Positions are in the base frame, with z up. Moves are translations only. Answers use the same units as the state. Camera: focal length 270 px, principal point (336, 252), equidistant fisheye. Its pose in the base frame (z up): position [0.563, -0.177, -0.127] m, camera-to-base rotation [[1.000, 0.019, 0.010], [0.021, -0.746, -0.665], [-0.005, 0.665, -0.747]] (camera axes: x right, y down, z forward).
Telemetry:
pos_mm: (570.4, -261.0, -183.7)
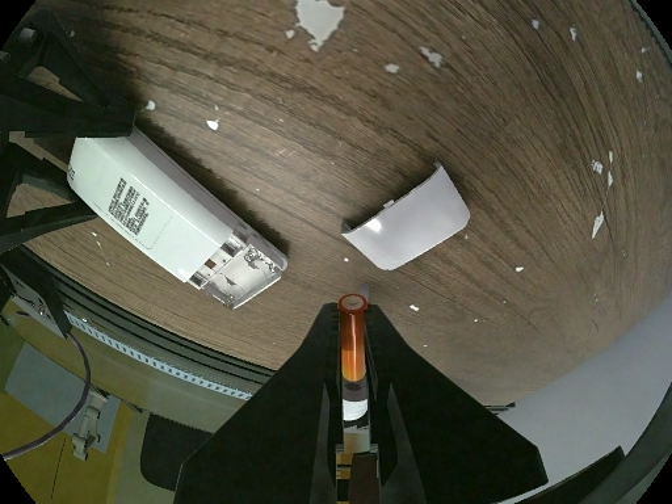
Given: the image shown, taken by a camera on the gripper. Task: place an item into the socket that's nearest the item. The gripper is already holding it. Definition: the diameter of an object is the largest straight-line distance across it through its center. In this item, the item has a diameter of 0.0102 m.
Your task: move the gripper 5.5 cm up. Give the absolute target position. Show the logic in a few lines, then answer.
Now at (570.4, -261.0, -183.7)
Move by (0.0, 0.0, 55.0)
x: 570.4 + 0.0 = 570.4
y: -261.0 + 0.0 = -261.0
z: -183.7 + 55.0 = -128.7
Answer: (570.4, -261.0, -128.7)
